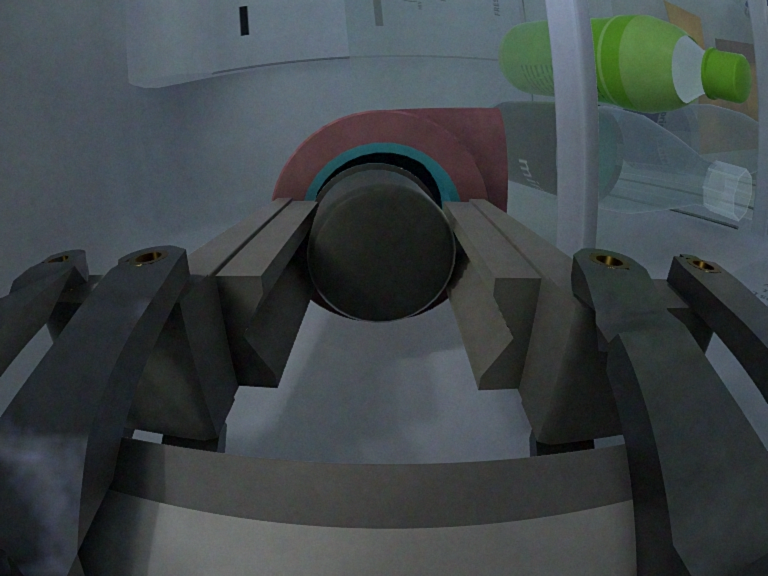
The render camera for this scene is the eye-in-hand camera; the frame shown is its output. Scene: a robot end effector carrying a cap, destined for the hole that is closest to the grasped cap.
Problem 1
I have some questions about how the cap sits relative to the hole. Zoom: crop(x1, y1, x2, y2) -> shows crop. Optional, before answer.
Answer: crop(240, 80, 530, 370)
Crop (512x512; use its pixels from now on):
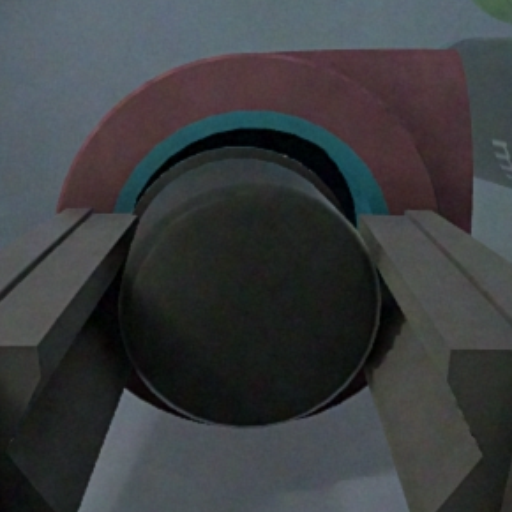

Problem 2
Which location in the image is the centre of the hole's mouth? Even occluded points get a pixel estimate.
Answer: (252, 255)

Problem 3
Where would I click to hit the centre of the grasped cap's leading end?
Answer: (238, 261)

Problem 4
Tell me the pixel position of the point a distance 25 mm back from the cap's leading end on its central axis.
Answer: (252, 316)

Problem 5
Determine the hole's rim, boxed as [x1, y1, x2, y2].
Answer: [124, 127, 377, 370]

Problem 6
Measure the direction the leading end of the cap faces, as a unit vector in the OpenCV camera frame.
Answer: [-0.09, -0.42, 0.90]

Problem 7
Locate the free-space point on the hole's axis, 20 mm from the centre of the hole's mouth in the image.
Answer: (263, 295)

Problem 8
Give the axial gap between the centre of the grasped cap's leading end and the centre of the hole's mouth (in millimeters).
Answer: 0.9 mm

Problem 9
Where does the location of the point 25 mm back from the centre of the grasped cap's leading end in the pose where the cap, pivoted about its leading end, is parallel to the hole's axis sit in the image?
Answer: (249, 316)

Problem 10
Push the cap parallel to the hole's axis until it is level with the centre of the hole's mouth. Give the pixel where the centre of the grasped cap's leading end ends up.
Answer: (237, 260)

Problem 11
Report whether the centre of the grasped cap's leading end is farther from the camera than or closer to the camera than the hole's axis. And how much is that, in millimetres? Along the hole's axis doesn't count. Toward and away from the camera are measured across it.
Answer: farther, 0.2 mm
